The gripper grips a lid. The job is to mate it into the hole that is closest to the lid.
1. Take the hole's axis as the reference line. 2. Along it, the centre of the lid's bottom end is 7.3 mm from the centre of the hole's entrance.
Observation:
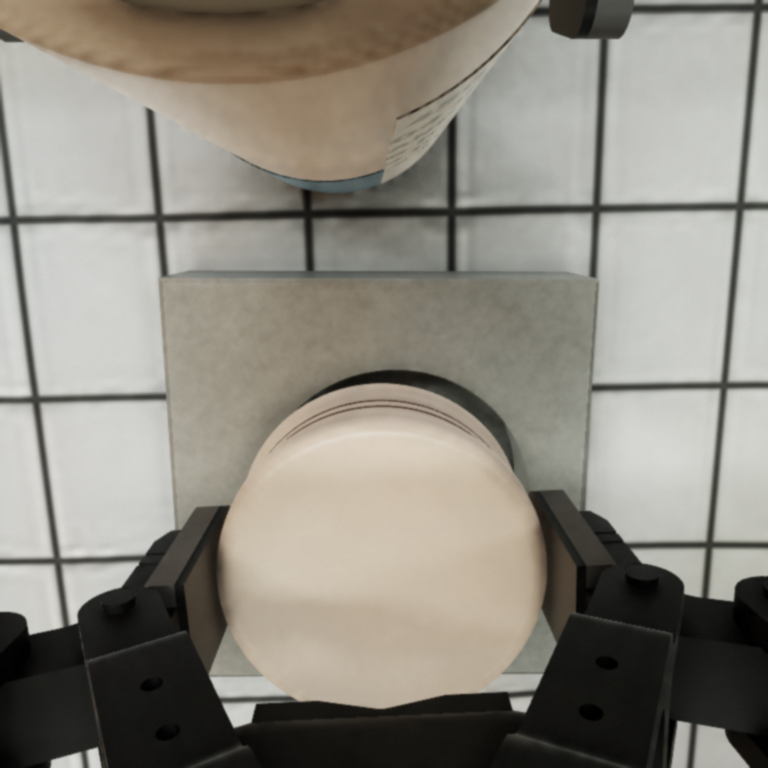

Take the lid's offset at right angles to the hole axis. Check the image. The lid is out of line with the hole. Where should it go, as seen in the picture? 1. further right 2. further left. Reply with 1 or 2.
1
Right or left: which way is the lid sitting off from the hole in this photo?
left
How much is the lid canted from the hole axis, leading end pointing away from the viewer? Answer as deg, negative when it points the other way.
-1
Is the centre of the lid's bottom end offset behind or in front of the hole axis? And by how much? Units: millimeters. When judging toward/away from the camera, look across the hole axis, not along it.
Behind, 0.4 mm
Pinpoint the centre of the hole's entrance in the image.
[394, 502]
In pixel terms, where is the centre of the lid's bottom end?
[381, 516]
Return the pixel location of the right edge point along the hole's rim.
[529, 493]
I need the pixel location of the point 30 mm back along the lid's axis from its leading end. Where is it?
[382, 581]
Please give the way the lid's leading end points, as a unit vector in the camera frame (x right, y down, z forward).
[-0.01, -0.23, 0.97]
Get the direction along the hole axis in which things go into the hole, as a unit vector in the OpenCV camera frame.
[-0.02, -0.22, 0.98]
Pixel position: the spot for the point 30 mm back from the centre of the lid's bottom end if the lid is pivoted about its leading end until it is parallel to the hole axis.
[383, 580]
